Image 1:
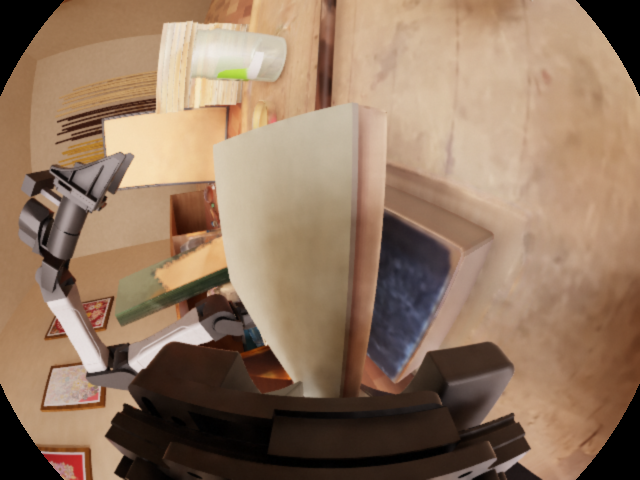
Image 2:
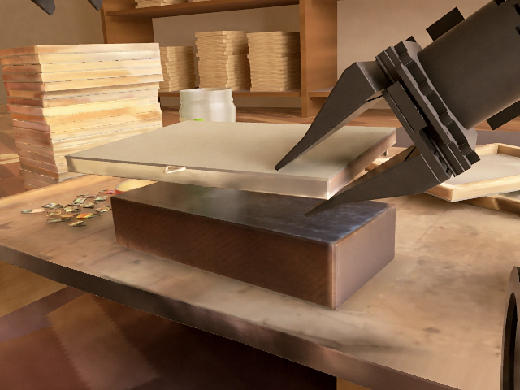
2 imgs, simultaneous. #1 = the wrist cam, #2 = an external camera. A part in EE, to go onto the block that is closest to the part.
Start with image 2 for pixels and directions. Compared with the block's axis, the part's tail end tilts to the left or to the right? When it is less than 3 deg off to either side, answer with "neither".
neither
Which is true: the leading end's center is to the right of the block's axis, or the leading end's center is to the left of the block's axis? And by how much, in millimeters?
Left, 0.9 mm
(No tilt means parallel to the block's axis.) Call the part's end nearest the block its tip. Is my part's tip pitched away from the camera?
Yes.
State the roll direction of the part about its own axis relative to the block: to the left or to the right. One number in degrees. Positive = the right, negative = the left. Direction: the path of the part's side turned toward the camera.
8
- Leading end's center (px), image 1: (264, 247)
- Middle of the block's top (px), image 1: (308, 238)
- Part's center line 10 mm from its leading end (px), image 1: (252, 250)
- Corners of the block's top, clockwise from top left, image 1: (260, 153), (466, 251), (395, 385), (259, 234)
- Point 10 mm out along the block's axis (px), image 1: (297, 240)
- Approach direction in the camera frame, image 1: [0.84, -0.17, 0.52]
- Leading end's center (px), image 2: (238, 157)
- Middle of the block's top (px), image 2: (241, 200)
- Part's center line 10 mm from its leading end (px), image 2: (237, 145)
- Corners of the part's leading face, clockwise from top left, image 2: (67, 172), (187, 133), (396, 142), (329, 200)
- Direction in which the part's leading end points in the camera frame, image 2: [0.06, 0.95, 0.31]
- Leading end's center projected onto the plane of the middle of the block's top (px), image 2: (240, 200)
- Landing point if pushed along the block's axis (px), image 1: (308, 238)
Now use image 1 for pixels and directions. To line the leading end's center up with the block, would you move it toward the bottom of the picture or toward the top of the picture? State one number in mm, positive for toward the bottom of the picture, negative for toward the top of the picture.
-0.6
